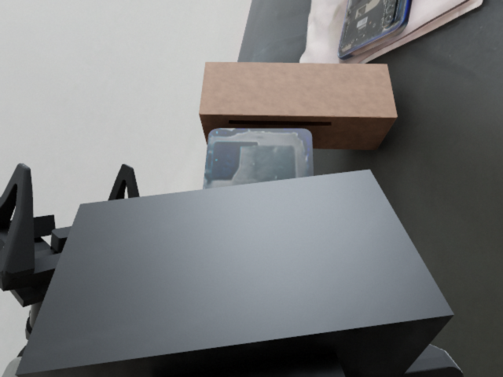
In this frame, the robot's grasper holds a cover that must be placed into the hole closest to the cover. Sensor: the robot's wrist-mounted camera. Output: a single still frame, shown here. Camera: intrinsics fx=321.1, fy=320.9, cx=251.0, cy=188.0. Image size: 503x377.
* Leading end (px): (259, 128)
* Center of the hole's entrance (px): (279, 123)
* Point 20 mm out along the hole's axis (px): (280, 146)
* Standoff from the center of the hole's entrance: 8.6 mm
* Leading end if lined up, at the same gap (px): (279, 132)
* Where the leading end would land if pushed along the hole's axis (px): (259, 118)
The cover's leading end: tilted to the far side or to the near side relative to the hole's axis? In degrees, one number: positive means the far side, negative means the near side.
0
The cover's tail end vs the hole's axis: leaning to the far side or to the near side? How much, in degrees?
0 deg
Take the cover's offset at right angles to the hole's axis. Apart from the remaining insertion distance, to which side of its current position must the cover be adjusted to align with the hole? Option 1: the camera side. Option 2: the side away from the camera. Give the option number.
2
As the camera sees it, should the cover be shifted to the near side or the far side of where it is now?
the far side
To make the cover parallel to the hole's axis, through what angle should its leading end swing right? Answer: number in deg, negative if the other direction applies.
1
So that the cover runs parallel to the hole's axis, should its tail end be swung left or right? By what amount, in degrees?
1 deg left
